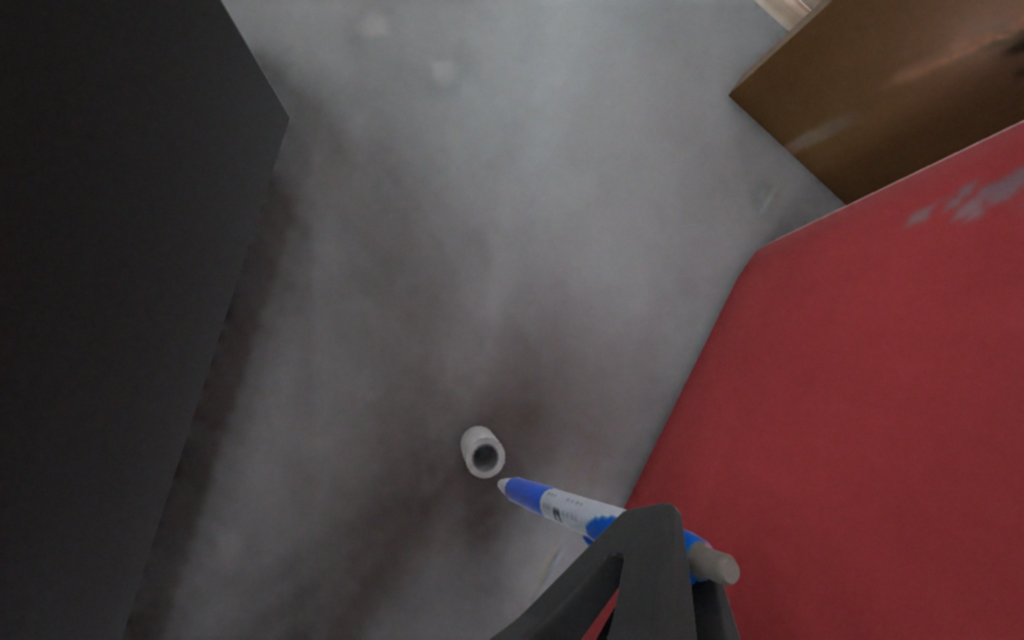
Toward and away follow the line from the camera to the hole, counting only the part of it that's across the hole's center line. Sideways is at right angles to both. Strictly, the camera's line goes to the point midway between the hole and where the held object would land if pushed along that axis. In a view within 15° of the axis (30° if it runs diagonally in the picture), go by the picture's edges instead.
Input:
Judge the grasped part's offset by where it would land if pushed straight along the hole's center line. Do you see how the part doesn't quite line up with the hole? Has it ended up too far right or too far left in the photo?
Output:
It's ended up too far right.

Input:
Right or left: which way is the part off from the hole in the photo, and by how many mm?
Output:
Right, 1 mm

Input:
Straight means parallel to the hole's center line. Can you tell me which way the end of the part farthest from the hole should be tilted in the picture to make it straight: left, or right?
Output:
Left

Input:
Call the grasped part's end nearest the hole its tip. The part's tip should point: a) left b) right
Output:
b

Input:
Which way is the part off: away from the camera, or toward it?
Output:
away

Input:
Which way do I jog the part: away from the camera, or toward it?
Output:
toward

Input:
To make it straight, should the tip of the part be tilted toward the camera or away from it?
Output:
The tip should be tilted 3.9° toward the camera.

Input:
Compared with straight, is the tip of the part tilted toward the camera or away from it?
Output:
The tip is tilted 3.9° away from the camera.
